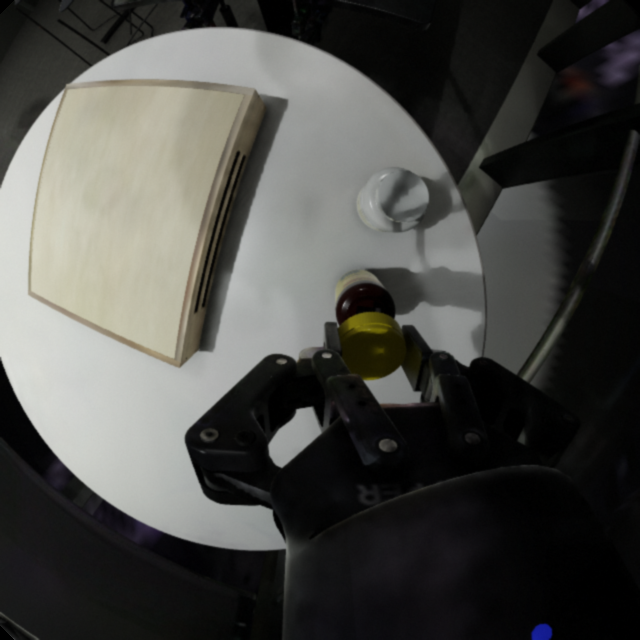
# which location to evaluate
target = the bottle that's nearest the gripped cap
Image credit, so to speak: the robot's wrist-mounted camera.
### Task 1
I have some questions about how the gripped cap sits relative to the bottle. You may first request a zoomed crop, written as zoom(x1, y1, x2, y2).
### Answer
zoom(290, 280, 450, 440)
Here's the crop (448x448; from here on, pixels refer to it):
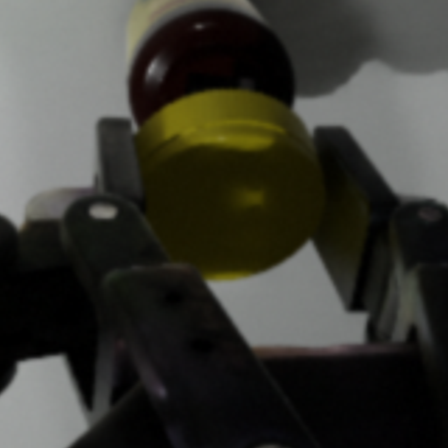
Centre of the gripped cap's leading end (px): [219, 167]
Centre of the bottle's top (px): [220, 112]
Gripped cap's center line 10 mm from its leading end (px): [225, 200]
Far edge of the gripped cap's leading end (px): [242, 231]
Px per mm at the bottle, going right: 3.6
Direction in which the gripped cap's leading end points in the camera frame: [-0.01, -0.60, 0.80]
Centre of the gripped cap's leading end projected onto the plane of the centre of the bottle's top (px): [195, 88]
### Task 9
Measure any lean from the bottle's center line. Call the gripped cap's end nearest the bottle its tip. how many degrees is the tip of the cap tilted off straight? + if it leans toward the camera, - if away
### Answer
+19°
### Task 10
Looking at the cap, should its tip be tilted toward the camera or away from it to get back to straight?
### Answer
away
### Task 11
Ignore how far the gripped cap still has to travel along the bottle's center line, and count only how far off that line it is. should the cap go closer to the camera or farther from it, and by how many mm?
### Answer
farther from the camera, 8.9 mm
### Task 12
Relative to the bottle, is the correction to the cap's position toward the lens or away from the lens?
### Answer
Away from the lens
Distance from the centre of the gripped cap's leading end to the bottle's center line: 9.9 mm
